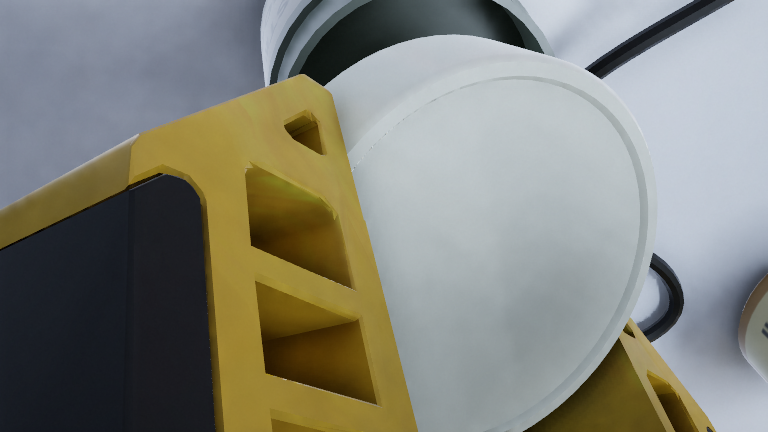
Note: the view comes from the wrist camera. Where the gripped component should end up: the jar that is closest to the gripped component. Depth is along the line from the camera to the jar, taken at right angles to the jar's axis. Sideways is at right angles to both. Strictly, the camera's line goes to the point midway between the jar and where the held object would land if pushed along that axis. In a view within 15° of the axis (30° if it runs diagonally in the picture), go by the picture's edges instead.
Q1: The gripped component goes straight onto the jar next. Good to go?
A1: No. Swing the gripped component's rear end 17° left, pivoting on its leading end. Shift the gripped component 6 mm right and 3 mm closer to the camera. Then guide it straight on.
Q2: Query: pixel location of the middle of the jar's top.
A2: [424, 125]
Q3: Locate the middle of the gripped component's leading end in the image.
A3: [432, 232]
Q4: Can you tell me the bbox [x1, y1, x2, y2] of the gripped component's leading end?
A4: [242, 34, 588, 402]
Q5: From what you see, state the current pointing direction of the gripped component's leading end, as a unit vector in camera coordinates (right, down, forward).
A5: [-0.43, -0.34, 0.83]
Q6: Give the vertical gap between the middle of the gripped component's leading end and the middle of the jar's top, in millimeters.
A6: 27 mm
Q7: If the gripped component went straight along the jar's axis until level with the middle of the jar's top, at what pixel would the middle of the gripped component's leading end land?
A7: [397, 155]
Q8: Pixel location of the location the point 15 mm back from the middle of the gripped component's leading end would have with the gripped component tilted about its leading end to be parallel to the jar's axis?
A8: [460, 293]
